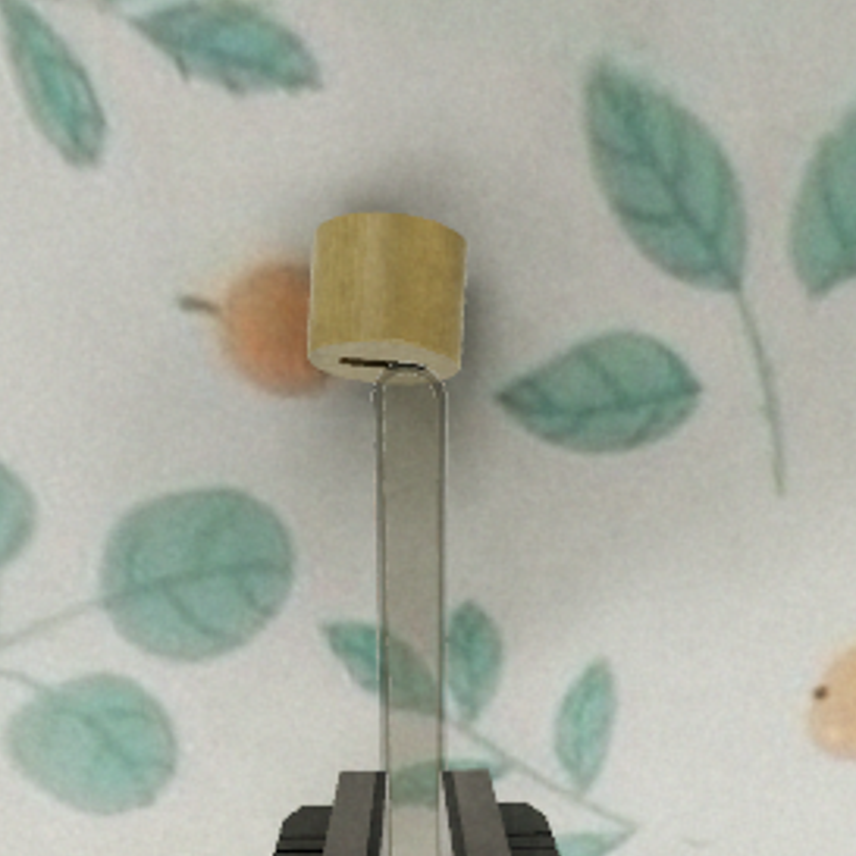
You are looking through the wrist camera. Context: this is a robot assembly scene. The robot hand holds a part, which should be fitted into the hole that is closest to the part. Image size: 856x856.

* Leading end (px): (409, 362)
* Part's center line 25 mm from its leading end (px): (410, 538)
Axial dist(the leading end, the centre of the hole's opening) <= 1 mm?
Yes
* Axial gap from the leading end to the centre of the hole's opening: 0.1 cm
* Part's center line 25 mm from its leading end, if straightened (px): (399, 538)
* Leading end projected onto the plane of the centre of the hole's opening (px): (409, 358)
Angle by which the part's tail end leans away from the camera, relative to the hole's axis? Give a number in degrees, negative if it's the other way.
-1
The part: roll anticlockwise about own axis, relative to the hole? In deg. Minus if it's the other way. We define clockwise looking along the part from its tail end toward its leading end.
-14
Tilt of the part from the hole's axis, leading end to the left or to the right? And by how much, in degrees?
Left, 4 degrees
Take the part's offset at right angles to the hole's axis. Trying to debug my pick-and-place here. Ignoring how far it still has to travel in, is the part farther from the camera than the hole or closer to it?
Closer
